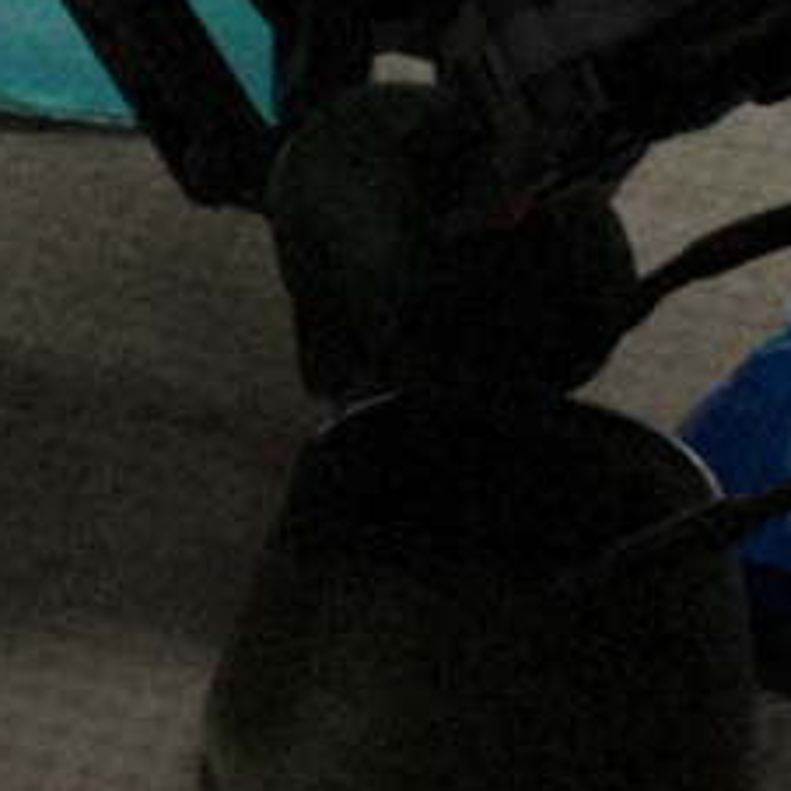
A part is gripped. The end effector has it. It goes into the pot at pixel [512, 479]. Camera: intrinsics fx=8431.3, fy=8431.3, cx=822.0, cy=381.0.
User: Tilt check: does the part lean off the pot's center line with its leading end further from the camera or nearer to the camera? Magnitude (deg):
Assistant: Further, 18°

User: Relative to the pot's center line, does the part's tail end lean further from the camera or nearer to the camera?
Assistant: Nearer

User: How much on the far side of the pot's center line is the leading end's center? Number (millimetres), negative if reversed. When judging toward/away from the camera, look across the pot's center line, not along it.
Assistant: -15

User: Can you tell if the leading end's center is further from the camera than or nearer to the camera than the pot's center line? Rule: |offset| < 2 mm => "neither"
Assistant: Nearer

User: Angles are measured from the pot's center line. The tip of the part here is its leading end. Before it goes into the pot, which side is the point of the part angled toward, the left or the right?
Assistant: It's angled toward the left.

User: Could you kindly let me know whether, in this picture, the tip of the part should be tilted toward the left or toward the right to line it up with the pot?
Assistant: The tip should be tilted toward the right.
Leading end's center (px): [426, 283]
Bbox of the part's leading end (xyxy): [275, 157, 575, 413]
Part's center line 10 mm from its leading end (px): [450, 246]
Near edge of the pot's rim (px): [502, 573]
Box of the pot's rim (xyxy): [315, 388, 708, 574]
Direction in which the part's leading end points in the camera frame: [-0.43, 0.62, 0.65]
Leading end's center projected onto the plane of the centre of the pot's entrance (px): [401, 506]
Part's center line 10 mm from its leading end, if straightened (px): [432, 231]
